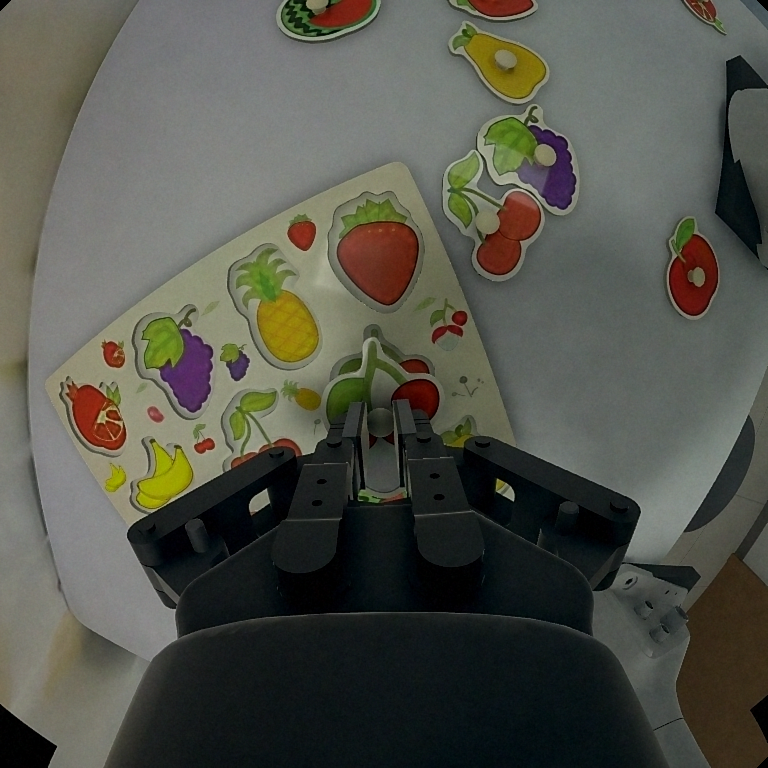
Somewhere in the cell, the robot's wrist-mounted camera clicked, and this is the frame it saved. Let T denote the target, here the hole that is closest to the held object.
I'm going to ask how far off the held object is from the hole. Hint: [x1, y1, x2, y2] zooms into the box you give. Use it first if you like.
[260, 250, 550, 540]
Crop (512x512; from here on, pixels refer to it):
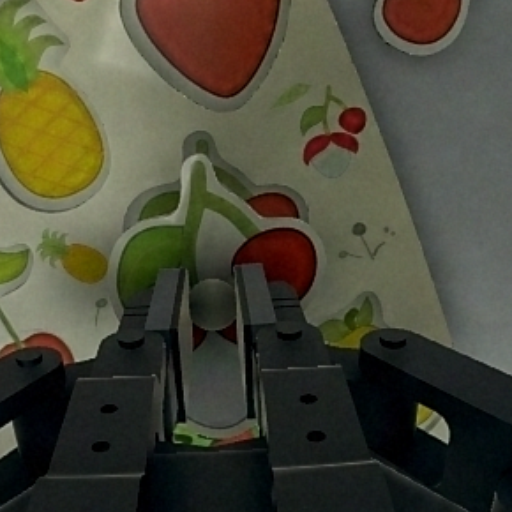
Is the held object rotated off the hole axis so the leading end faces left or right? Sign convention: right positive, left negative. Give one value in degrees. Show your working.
Leading end at [207, 303]
10 mm back along its center line: [207, 315]
If it were straight, that would be at [207, 319]
The difference has a component of 0.3 px left
At about 4.03 px/mm, that's 0.3 / 4.03 = 0.1 mm
Its back end leans asin(0.1 / 10) = 1° that way, so its leading end points right
Answer: +1
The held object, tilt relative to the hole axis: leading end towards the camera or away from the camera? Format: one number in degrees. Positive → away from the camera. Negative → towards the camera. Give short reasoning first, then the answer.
If it were straight, the held object would be seen about 23° from end-on
It's seen about 17° from end-on
Its back end leans 23 - 17 = 6° towards the camera, so its leading end points away from the camera
Answer: +6
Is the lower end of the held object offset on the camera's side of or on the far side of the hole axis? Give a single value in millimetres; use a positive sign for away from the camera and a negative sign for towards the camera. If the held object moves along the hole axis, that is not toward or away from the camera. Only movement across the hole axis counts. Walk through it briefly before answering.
Leading end at [207, 303], hole at [209, 259]
Gap along the axis ≈ 33.3 mm
Pushed straight in, it lands at [208, 262]
Its miss has a component of 2.3 px away from the camera
Scale that way ≈ 3.04 px/mm
Offset = 2.3 / 3.04 = 0.8 mm
Answer: +0.8
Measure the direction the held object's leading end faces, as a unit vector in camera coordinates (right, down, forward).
[0.00, -0.19, 0.98]
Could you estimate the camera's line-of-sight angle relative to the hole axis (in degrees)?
19 degrees
